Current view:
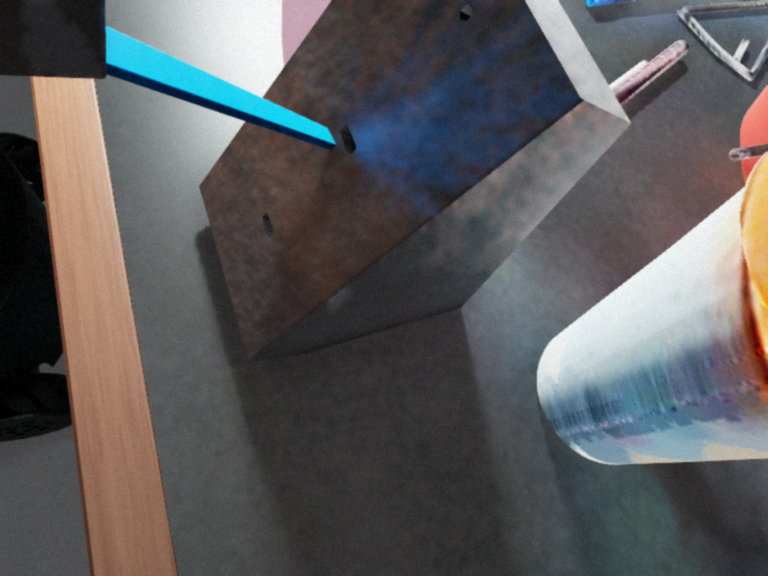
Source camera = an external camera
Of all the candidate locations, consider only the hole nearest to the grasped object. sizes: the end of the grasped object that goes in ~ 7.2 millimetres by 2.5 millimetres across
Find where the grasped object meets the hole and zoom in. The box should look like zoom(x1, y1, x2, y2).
zoom(230, 70, 390, 230)
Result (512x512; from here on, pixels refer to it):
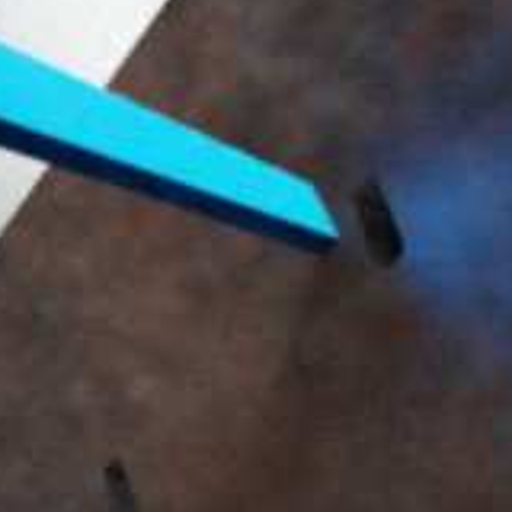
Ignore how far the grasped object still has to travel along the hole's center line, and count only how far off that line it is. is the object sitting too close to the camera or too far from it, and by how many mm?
too far from the camera, 3.1 mm
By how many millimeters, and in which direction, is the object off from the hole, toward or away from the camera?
3.1 mm away from the camera
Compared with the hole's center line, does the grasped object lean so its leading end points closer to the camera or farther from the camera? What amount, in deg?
farther, 7 degrees
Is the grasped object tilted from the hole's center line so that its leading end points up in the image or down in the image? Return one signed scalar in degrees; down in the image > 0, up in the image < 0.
7
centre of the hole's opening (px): (377, 223)
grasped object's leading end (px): (321, 222)
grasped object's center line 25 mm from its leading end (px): (92, 131)
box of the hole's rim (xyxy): [349, 170, 405, 276]
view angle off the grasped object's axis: 45 degrees
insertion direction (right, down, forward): [0.70, -0.03, 0.71]
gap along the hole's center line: 3.4 mm
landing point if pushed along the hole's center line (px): (352, 229)
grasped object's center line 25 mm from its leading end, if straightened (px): (61, 167)
